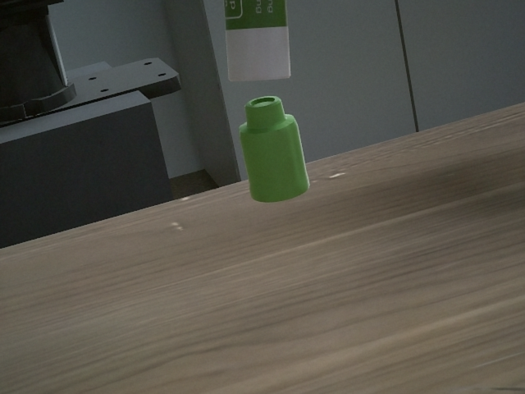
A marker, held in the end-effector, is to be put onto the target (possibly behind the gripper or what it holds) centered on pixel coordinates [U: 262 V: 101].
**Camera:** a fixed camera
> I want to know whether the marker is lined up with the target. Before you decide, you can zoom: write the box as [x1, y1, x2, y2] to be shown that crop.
[150, 0, 340, 190]
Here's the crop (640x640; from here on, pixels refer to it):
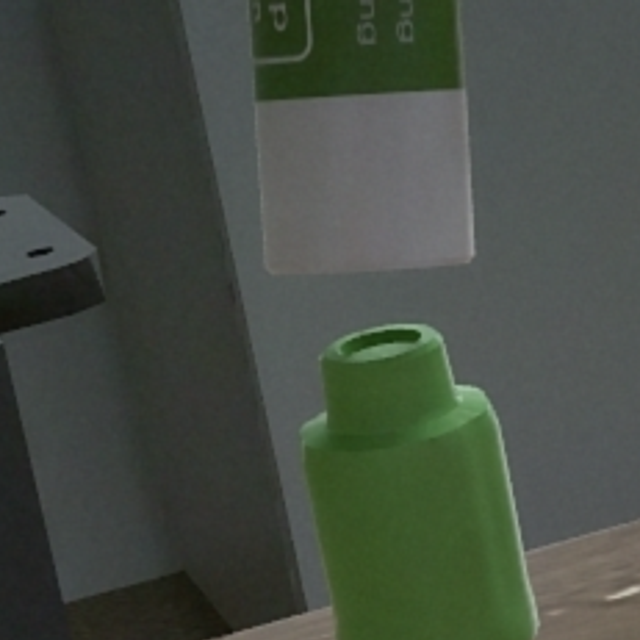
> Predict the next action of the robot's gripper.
Swing the marker's top 8° to the left and 14° nearer to the camera, pivoting on its leading end. Move the marker 5.3 mm further from the camera. Then guide it straight on.
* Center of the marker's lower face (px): [370, 268]
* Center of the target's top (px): [379, 342]
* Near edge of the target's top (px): [382, 360]
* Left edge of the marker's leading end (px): [265, 274]
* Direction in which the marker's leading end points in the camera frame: [0.06, 0.99, 0.11]
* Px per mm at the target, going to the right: 12.0
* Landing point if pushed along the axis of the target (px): [388, 359]
